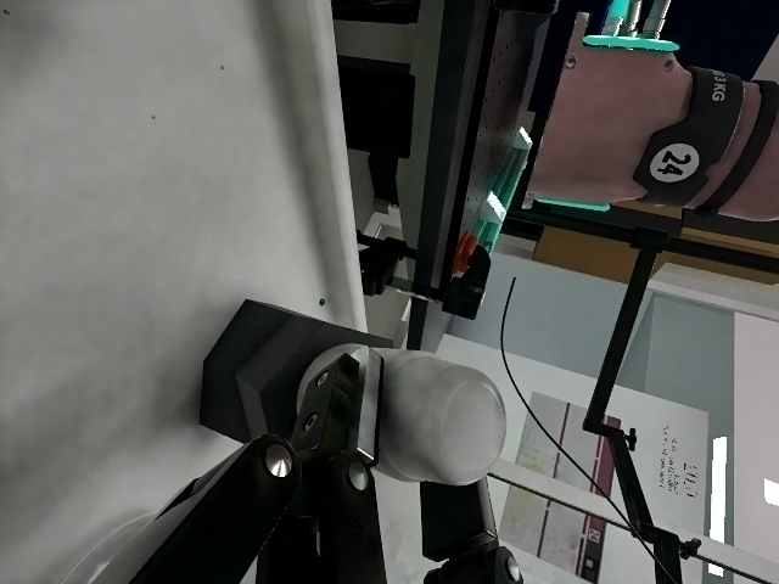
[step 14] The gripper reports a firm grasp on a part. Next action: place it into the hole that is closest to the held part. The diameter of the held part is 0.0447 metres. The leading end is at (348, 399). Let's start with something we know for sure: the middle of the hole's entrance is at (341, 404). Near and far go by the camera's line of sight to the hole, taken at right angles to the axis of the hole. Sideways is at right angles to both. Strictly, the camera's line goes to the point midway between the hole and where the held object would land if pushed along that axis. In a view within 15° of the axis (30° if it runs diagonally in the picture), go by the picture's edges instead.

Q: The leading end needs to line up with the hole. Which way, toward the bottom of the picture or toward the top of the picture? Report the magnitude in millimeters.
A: down, 3.1 mm
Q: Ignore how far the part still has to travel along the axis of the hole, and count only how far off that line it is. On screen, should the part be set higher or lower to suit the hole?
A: lower
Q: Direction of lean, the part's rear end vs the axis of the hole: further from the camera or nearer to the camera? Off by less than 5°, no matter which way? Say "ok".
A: nearer
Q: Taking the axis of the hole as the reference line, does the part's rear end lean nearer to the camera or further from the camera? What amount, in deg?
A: nearer, 6.7°
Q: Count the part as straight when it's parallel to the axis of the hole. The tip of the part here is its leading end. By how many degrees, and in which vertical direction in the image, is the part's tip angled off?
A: 6.8° down
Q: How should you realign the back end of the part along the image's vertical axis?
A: Tilt it down
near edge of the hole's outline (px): (298, 380)
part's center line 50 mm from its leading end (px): (425, 415)
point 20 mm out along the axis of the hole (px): (367, 418)
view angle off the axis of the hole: 33.3°
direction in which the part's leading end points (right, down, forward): [-0.54, 0.12, 0.83]
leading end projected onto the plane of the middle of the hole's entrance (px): (344, 396)
